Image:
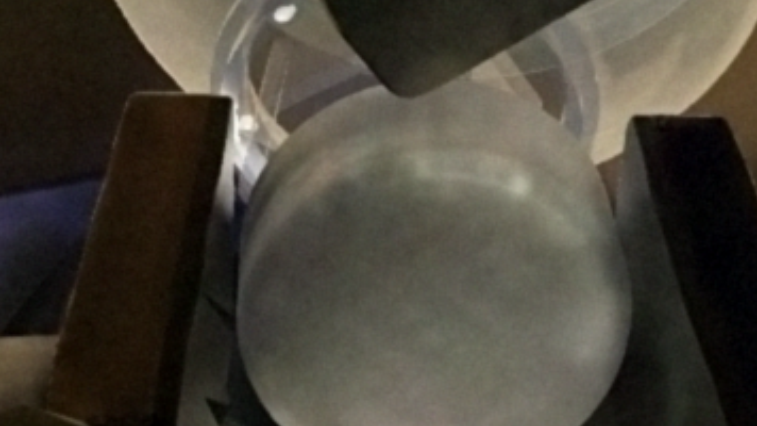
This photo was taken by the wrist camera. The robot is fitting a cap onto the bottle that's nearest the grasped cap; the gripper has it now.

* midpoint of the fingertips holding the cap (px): (428, 214)
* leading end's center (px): (427, 245)
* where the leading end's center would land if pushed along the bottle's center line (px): (433, 202)
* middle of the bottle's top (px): (384, 179)
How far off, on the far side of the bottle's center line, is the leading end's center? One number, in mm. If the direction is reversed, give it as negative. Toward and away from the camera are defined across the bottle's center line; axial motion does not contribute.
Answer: 1.4
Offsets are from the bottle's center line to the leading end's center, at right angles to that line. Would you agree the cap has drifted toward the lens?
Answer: No
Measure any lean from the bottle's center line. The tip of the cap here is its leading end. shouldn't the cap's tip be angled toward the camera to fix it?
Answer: yes
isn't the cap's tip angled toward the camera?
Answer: no
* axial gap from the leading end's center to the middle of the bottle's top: 4.8 mm
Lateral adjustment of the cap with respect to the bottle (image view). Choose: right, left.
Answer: Left
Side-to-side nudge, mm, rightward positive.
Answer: -3.8 mm
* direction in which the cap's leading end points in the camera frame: [-0.05, -0.44, 0.90]
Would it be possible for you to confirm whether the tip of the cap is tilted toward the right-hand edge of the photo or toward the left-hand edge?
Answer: It is tilted toward the left-hand edge.
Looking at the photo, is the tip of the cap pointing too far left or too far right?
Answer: It's pointing too far left.
